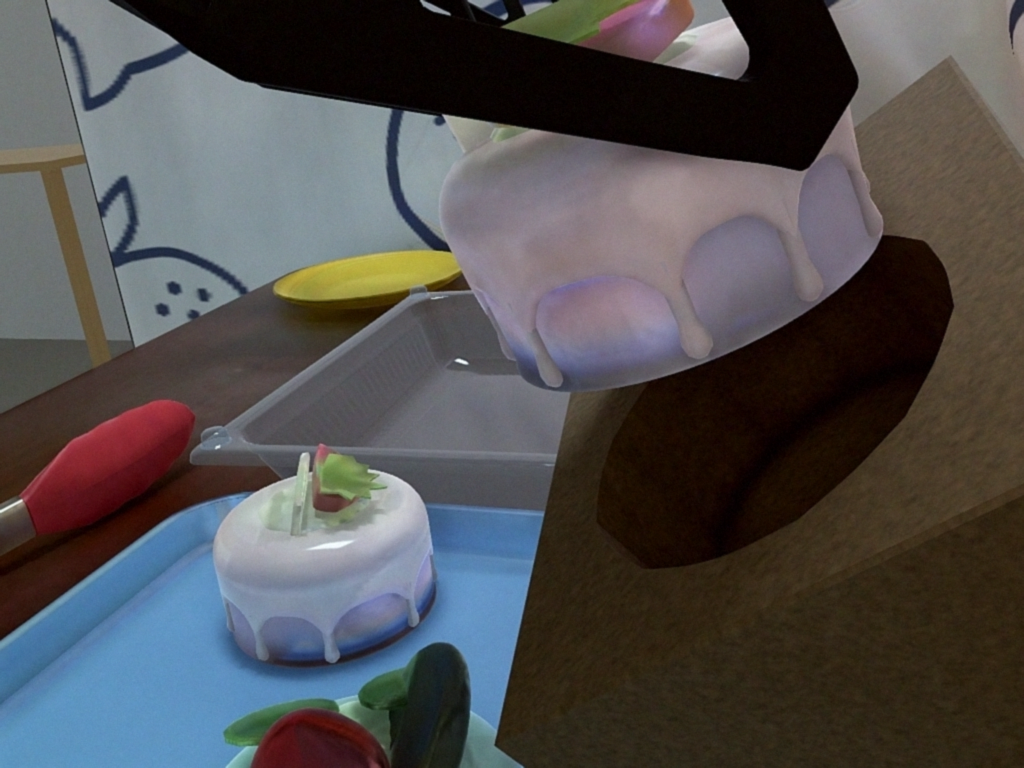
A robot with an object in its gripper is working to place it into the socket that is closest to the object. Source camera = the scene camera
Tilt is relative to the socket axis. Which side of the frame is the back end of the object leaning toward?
Right
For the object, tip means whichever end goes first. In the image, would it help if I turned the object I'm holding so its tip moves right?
Yes
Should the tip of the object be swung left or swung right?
It should be swung right.
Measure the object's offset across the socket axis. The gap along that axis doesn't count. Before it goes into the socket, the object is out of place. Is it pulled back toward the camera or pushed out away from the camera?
Pushed out
